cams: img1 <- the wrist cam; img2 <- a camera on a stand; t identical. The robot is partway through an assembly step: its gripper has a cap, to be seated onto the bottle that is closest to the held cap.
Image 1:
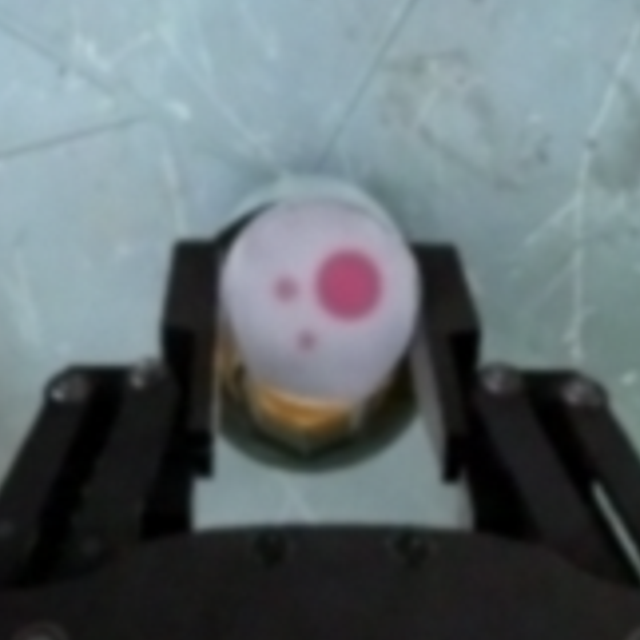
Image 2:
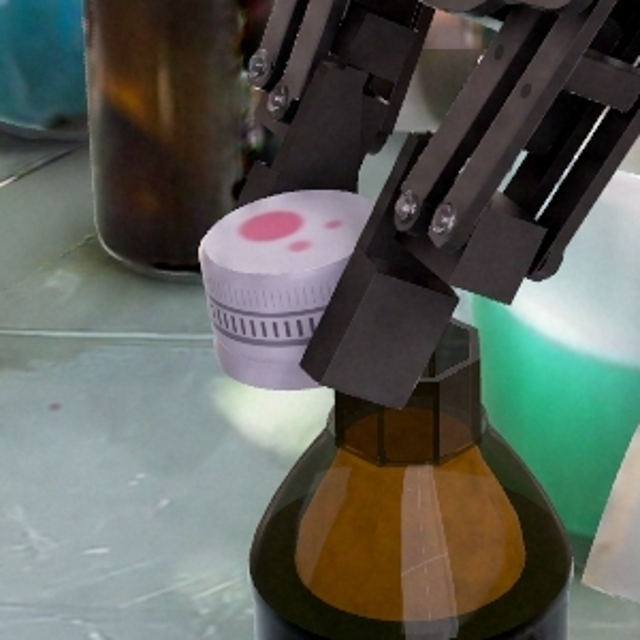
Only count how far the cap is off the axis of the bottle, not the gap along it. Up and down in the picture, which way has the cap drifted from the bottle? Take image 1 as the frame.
Up
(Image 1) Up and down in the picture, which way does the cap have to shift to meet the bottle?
Down
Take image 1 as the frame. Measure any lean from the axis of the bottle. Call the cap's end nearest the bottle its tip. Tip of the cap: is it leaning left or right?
Left.
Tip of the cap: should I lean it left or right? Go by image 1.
Right.
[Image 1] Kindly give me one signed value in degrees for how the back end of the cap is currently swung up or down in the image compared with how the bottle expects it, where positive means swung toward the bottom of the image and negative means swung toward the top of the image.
-6°
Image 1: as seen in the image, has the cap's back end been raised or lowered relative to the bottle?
it's been raised.
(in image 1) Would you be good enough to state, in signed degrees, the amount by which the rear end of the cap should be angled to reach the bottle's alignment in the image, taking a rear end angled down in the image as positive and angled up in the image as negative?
+6°
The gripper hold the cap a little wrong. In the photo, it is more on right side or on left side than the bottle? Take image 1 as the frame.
Right side
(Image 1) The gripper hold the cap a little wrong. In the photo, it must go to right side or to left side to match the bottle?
Left side
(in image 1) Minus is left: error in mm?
1.2 mm
